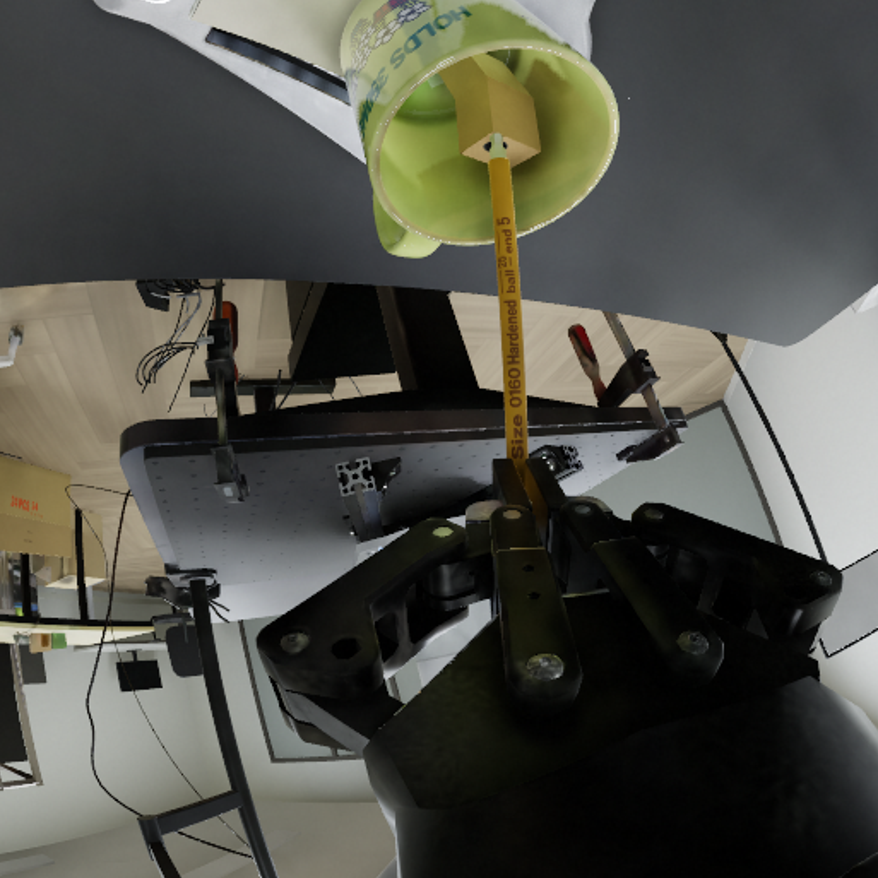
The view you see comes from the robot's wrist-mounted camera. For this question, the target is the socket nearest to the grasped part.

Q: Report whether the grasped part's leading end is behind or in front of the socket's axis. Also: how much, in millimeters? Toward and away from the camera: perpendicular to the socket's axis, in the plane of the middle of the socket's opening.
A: 11.6 mm in front

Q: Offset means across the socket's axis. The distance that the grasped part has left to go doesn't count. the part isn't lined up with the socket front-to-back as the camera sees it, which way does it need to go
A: back, away from the camera

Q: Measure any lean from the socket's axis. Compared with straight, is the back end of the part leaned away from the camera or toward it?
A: Away from the camera

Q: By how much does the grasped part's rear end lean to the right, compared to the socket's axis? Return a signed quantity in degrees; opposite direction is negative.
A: -0.4

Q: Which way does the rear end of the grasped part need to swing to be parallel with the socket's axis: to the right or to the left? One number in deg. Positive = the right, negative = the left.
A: 0.4
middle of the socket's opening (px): [495, 146]
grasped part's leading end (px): [496, 134]
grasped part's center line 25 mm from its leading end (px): [502, 195]
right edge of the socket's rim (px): [506, 145]
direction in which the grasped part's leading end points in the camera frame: [-0.06, -0.99, -0.12]
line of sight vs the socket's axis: 58.1 deg
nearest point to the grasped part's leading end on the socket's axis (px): [496, 150]
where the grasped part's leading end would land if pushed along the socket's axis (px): [495, 130]
